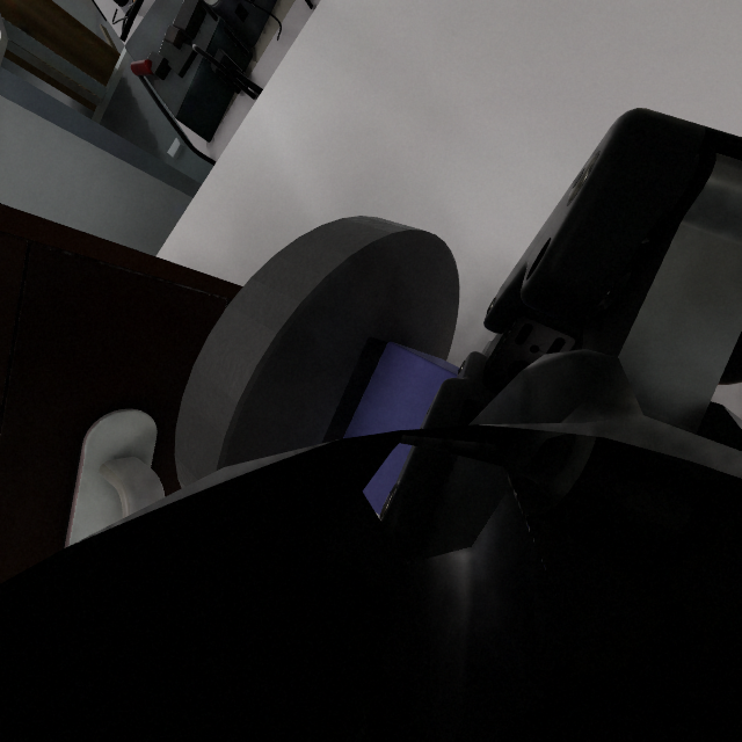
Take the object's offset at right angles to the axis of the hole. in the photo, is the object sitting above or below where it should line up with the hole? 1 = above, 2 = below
1

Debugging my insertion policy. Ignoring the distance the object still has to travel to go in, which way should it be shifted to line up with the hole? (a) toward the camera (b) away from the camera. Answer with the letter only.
a

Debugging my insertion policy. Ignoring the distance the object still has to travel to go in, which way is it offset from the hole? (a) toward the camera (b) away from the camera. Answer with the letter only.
b
